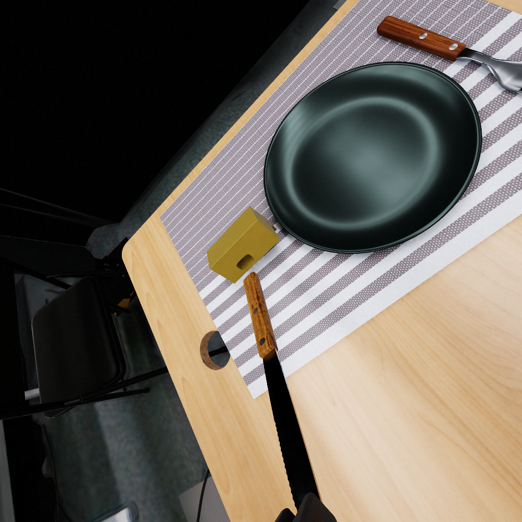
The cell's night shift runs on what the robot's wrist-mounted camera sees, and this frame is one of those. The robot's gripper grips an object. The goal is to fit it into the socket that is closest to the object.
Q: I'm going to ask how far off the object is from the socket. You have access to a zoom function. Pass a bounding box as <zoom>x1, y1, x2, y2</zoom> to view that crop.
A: <zoom>200, 240, 300, 340</zoom>
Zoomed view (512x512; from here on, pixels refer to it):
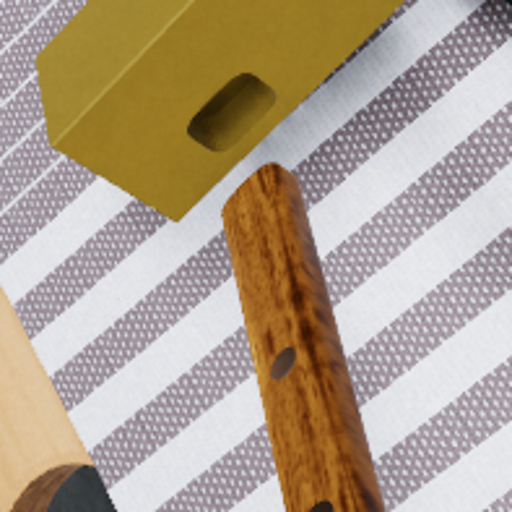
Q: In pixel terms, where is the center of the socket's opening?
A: (231, 113)
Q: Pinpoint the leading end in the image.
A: (257, 189)
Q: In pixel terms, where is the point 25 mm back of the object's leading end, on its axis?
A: (276, 262)
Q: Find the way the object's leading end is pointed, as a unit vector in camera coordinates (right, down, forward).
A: [-0.18, -0.49, 0.86]
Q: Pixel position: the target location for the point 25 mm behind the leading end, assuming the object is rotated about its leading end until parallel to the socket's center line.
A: (287, 270)
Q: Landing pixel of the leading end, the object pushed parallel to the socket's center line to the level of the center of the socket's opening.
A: (238, 137)
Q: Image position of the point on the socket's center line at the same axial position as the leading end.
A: (251, 164)
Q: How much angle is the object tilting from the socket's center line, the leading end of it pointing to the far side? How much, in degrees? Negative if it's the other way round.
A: 6
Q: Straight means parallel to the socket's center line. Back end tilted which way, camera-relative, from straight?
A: Toward the camera.
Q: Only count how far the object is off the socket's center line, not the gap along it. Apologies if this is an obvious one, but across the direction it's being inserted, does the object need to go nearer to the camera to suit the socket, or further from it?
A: nearer
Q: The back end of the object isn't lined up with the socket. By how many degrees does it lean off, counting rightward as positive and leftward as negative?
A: -3°
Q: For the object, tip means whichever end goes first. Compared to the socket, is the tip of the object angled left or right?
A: Right.
